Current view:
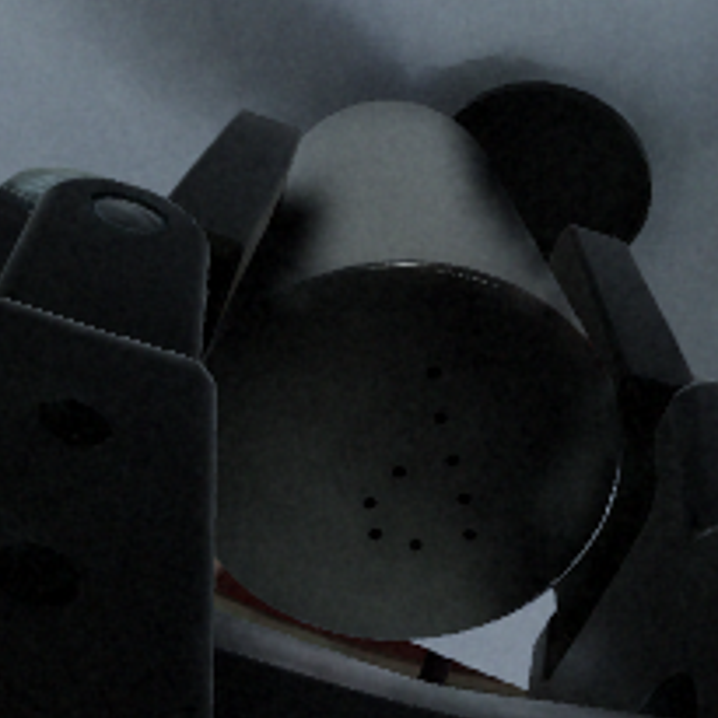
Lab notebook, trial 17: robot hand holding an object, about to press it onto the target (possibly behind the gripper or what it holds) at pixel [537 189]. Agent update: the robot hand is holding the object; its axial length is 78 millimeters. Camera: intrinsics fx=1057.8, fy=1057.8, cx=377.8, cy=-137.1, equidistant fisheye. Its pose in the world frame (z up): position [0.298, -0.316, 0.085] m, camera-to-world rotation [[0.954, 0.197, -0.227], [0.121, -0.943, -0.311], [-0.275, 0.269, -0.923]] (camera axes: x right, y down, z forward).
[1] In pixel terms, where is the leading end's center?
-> [387, 210]
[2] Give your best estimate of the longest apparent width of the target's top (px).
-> 227 px
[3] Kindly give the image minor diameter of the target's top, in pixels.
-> 187 px
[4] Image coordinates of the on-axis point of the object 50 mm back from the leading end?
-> [394, 335]
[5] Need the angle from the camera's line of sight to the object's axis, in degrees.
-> 14 degrees
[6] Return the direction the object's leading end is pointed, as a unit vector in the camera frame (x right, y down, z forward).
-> [0.00, 0.08, 1.00]
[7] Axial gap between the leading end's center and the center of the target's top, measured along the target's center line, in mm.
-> 9 mm
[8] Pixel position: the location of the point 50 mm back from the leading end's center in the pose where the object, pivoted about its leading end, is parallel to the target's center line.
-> [257, 465]
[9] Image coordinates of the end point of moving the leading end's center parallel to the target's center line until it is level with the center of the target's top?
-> [404, 177]
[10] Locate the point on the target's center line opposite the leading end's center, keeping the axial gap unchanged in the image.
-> [527, 224]
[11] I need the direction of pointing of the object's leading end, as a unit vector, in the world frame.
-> [-0.21, -0.39, -0.90]
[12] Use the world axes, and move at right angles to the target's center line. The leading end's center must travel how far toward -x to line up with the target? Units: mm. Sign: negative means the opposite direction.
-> -19
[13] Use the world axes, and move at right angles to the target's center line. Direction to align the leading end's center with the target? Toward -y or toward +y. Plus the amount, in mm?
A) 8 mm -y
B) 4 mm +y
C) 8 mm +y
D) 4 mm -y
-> B
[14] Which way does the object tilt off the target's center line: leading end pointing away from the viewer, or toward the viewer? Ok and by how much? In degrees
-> away, 25 degrees
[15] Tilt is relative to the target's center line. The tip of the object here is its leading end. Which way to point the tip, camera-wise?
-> Toward the camera.
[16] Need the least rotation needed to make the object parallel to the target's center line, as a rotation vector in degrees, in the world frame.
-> [23, -13, 0]
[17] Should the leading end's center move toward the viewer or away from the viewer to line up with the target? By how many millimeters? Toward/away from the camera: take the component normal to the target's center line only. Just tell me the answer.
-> toward, 6 mm
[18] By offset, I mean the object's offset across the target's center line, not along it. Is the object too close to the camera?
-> No.
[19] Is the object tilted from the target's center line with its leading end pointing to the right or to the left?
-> left
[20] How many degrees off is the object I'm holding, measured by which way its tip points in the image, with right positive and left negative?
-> -9°
